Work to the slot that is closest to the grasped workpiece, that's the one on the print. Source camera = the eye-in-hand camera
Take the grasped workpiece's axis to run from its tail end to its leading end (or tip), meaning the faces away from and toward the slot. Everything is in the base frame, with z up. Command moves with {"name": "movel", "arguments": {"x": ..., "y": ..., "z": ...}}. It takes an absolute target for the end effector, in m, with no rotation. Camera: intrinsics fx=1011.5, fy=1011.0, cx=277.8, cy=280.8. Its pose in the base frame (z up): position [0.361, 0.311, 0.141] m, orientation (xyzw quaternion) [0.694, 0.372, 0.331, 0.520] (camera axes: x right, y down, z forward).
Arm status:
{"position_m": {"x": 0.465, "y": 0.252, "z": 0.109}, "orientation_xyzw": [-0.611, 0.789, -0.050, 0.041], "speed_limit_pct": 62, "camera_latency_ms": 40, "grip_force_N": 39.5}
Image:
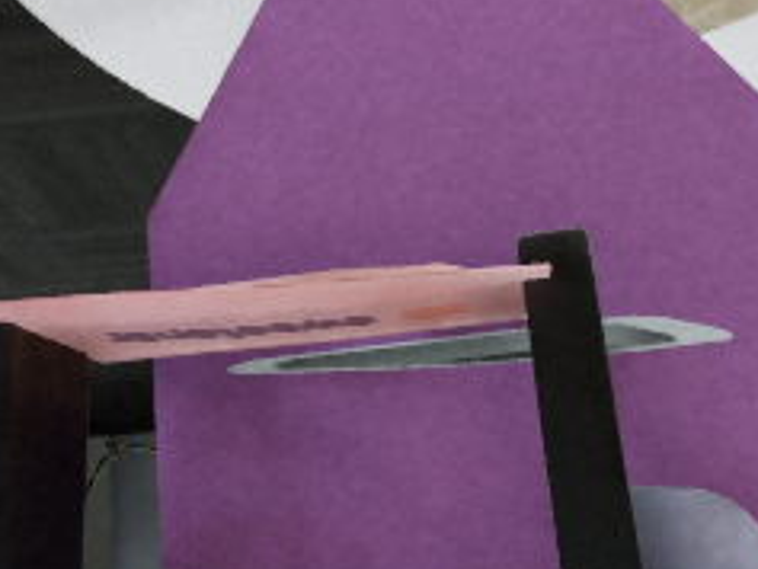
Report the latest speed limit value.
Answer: 62%
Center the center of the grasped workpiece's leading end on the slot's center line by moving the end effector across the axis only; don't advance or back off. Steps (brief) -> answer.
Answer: Now at {"x": 0.465, "y": 0.252, "z": 0.109}
Move by {"x": 0.005, "y": 0.018, "z": -0.001}
x: 0.465 + 0.005 = 0.470
y: 0.252 + 0.018 = 0.270
z: 0.109 - 0.001 = 0.108
Final answer: {"name": "movel", "arguments": {"x": 0.470, "y": 0.270, "z": 0.108}}
